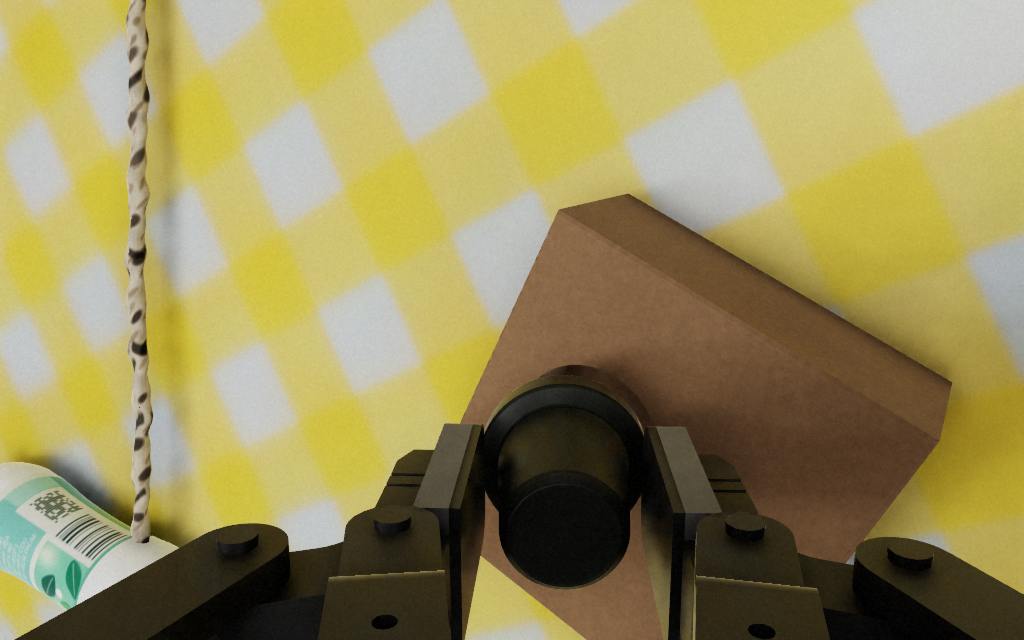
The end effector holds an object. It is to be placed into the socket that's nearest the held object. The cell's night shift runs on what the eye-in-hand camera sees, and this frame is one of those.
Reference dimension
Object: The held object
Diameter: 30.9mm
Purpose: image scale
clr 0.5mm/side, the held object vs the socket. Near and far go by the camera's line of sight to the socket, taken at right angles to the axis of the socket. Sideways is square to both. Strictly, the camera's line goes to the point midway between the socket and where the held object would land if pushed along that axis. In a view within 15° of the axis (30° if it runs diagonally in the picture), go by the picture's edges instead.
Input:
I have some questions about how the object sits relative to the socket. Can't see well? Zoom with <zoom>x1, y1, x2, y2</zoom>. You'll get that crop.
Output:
<zoom>270, 190, 720, 640</zoom>
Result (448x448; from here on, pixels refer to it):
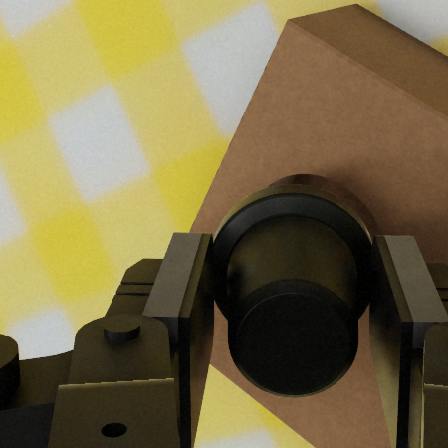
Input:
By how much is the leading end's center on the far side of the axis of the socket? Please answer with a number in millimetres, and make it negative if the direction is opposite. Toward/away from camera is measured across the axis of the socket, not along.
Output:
-6
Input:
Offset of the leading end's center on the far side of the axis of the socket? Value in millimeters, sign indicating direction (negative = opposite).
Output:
-6
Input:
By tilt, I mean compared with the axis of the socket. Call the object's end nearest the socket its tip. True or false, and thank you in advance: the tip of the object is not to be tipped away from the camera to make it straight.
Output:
True
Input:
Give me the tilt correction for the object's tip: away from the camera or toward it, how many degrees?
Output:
Toward the camera, 19°
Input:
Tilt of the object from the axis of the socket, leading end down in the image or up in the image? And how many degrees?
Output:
Up, 18 degrees
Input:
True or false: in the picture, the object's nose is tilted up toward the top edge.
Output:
True
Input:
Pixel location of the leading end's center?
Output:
(292, 259)
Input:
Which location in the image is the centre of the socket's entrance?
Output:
(312, 246)
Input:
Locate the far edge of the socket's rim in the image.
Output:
(263, 284)
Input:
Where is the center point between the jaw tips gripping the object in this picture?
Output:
(292, 300)
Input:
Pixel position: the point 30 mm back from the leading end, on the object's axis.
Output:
(293, 334)
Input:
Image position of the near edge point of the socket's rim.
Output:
(365, 205)
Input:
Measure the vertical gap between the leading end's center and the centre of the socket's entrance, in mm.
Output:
19 mm
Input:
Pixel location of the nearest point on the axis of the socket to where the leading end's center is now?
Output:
(272, 278)
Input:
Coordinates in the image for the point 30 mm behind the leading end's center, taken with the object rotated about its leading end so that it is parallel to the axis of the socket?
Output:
(211, 321)
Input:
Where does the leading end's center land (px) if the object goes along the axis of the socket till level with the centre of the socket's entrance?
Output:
(331, 229)
